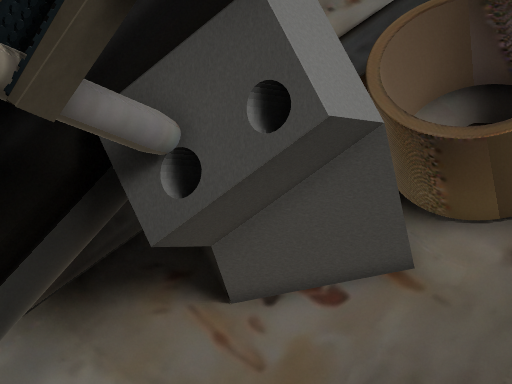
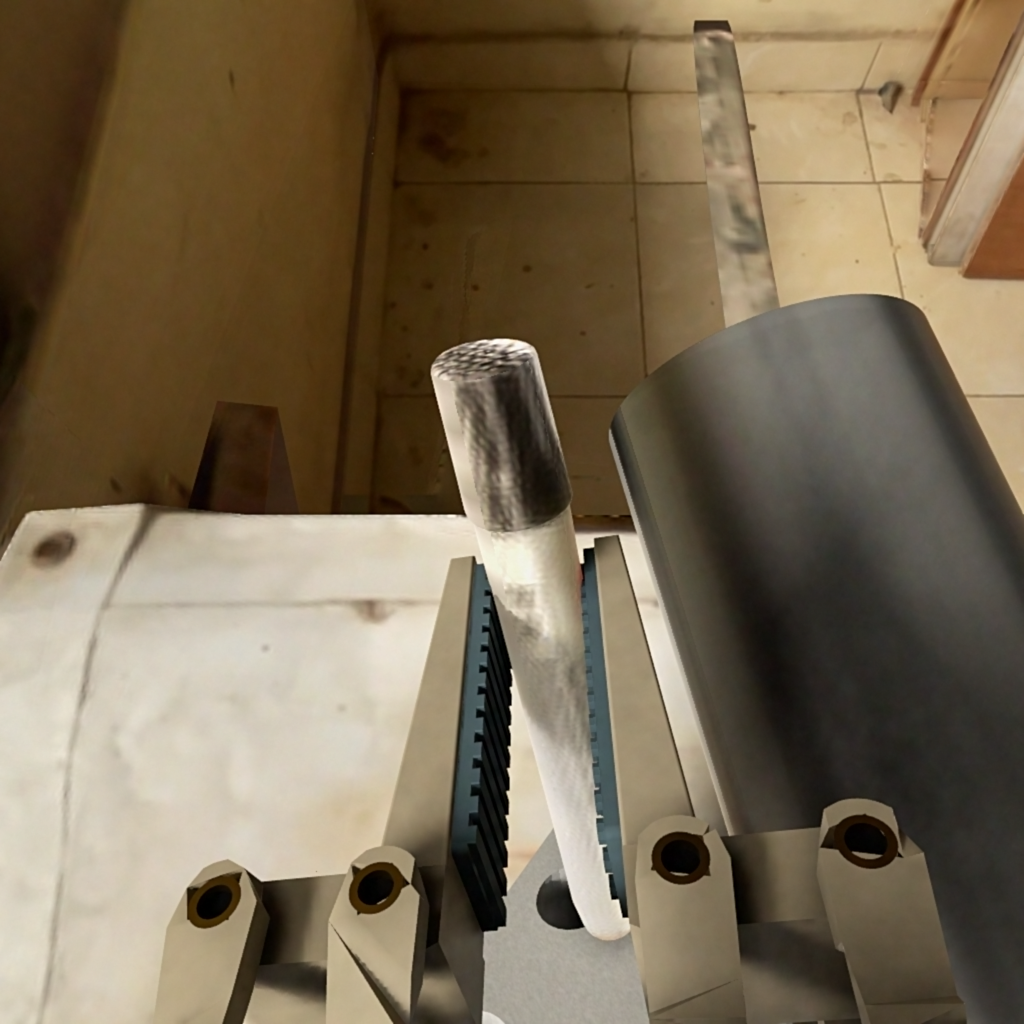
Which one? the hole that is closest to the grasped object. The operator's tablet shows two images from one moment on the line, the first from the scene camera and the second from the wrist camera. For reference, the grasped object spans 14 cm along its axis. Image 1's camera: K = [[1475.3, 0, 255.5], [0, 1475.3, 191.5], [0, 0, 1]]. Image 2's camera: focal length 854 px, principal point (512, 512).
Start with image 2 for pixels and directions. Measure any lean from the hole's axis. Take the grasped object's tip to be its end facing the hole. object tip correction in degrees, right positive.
-2.4
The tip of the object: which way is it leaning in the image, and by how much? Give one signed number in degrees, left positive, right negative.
-2.4°
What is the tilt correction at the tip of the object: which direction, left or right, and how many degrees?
Left, 2.4°
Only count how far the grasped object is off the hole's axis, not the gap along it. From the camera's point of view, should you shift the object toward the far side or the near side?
The far side
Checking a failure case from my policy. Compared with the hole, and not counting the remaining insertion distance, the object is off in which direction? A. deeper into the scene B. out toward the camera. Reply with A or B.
B
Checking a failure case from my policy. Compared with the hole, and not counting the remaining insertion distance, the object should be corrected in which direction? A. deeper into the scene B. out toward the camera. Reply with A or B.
A
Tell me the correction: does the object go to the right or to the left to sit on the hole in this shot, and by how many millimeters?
To the left, 8.1 millimeters
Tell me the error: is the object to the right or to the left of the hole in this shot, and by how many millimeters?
To the right, 8.1 millimeters
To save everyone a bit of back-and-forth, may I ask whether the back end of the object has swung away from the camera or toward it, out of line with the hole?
Toward
